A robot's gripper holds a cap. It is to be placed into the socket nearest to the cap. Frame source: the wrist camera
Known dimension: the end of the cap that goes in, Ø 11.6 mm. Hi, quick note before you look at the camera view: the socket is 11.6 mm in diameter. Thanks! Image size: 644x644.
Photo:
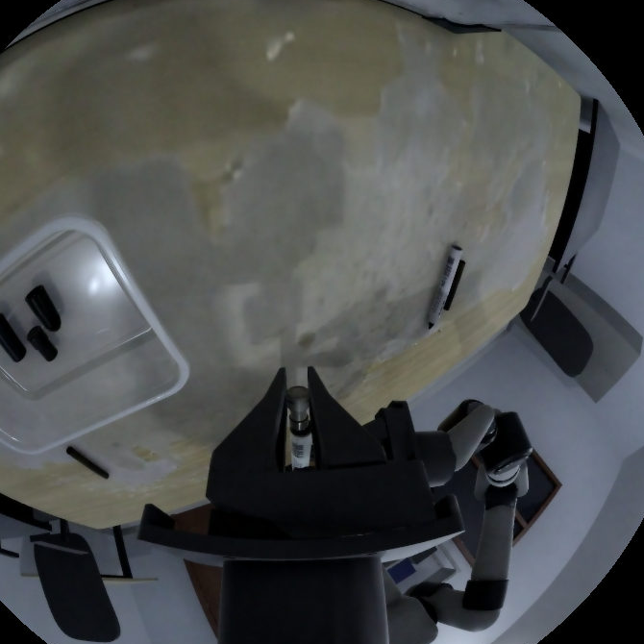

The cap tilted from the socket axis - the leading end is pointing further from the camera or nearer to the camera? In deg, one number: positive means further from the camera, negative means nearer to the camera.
-21
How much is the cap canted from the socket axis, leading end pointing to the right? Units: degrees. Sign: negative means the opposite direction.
+2
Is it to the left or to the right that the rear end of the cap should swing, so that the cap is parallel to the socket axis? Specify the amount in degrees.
right, 2°
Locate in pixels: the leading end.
(298, 424)
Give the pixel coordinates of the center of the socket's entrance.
(301, 427)
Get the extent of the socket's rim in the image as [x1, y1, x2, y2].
[291, 418, 311, 435]
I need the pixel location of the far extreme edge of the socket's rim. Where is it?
(301, 418)
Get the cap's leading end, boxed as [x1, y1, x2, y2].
[289, 418, 308, 430]
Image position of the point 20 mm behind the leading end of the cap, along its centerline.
(298, 397)
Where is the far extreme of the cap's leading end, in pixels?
(299, 418)
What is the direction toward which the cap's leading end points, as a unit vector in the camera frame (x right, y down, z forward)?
[0.03, 0.93, 0.36]
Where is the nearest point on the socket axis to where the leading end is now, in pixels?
(301, 423)
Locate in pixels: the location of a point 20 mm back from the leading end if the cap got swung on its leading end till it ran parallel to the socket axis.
(298, 407)
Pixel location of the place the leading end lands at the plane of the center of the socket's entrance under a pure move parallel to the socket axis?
(298, 427)
